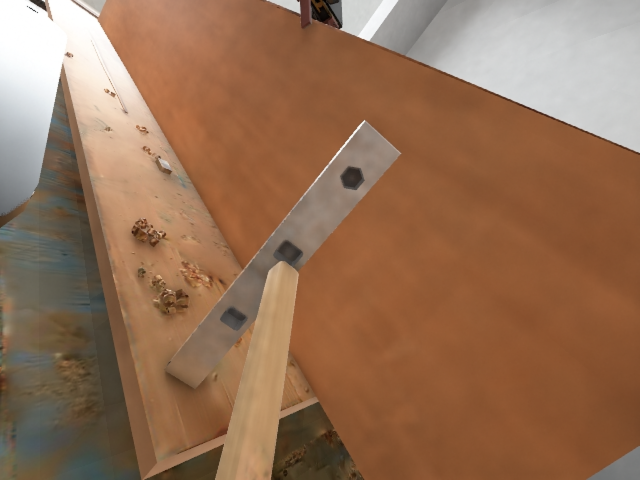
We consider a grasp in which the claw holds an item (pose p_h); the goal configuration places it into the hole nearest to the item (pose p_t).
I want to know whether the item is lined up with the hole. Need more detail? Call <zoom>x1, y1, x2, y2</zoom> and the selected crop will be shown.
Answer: <zoom>240, 220, 350, 330</zoom>
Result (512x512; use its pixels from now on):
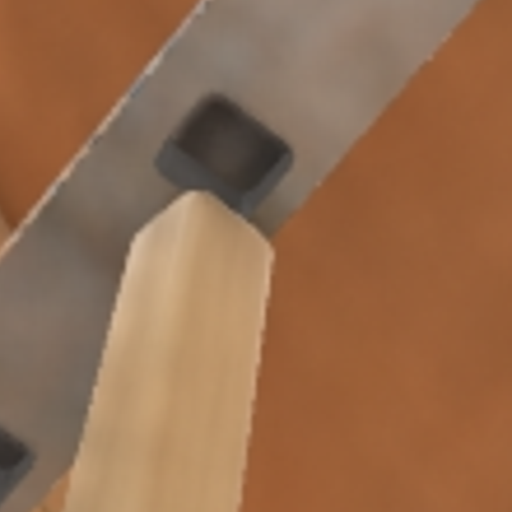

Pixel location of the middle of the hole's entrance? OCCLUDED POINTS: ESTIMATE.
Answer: [224, 159]

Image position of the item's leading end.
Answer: [204, 237]

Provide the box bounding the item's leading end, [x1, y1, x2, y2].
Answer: [133, 178, 276, 292]

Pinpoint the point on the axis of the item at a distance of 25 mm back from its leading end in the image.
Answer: [185, 337]

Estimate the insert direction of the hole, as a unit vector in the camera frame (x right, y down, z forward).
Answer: [0.02, -0.30, 0.95]

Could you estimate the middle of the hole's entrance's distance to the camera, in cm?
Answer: 23.7 cm

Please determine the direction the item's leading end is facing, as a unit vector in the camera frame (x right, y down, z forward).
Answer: [0.01, -0.53, 0.85]

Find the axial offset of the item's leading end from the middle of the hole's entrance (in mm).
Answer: 10.0 mm

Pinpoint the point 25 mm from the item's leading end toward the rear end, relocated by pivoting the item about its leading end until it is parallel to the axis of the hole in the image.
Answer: [181, 303]

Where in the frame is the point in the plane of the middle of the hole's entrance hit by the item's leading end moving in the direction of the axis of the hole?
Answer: [212, 214]

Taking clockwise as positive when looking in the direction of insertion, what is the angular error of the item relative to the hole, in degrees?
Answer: 7°

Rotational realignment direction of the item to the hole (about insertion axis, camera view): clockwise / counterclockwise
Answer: counterclockwise

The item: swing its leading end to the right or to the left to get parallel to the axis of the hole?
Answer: Right

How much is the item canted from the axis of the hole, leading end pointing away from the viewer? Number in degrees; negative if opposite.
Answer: -14

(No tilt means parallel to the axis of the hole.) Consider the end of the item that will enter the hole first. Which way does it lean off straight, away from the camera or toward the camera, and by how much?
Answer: Toward the camera, 14°

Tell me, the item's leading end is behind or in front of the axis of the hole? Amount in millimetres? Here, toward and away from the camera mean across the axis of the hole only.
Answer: Behind, 10.6 mm

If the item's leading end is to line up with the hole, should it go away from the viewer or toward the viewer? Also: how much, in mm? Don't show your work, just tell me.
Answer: Toward, 10.6 mm
